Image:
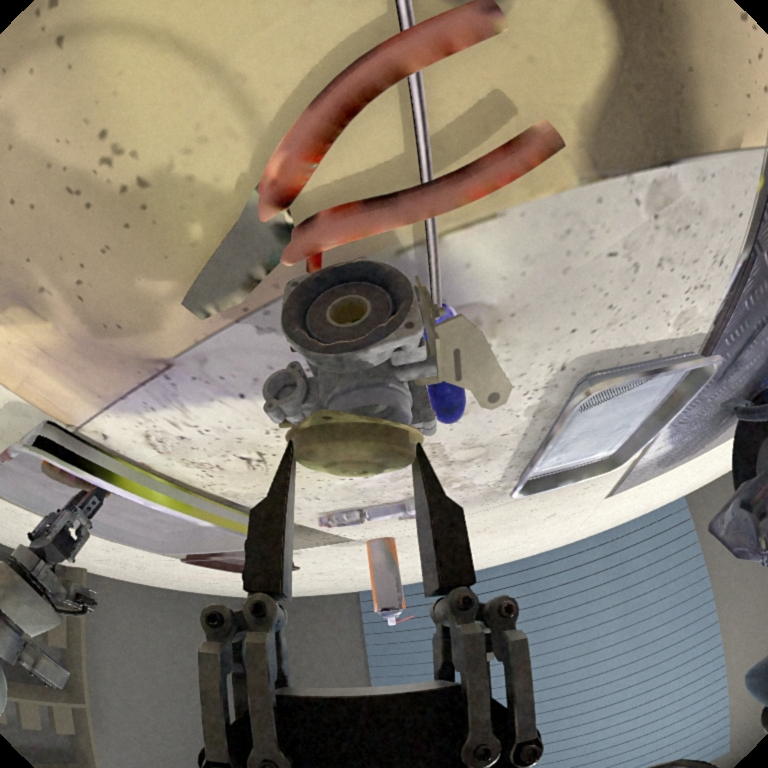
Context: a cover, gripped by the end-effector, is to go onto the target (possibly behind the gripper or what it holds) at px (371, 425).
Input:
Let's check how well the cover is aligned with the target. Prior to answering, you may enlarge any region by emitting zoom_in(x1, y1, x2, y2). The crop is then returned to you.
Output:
zoom_in(260, 320, 490, 550)
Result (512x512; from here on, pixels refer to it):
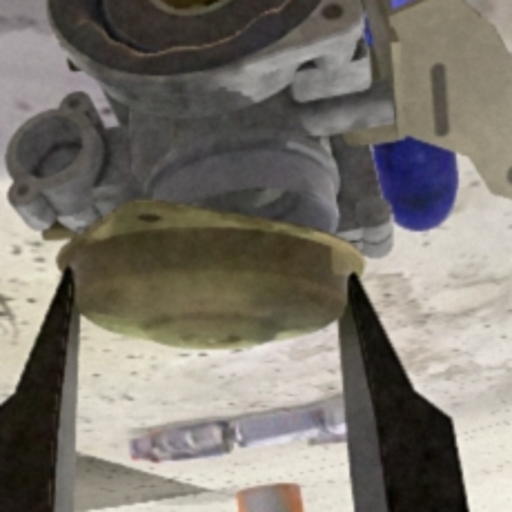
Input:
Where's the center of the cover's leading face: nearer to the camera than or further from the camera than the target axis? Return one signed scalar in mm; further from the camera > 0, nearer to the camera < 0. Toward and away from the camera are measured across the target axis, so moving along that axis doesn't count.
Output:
-6.6
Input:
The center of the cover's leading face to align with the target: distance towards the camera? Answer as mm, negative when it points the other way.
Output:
-6.6
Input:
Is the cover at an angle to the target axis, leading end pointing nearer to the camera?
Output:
yes
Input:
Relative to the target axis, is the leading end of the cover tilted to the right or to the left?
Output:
right
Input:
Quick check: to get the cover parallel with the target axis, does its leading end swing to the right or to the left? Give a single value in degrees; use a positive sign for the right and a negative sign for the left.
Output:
-6
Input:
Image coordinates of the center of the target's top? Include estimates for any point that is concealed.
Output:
(247, 234)
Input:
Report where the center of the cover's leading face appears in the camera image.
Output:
(211, 269)
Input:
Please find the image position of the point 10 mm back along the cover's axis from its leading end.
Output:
(210, 326)
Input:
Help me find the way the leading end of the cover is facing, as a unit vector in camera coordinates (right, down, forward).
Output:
[-0.02, -0.90, 0.44]
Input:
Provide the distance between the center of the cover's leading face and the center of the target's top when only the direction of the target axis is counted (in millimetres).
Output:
9.5
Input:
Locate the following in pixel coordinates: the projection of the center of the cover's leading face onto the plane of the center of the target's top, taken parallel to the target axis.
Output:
(206, 221)
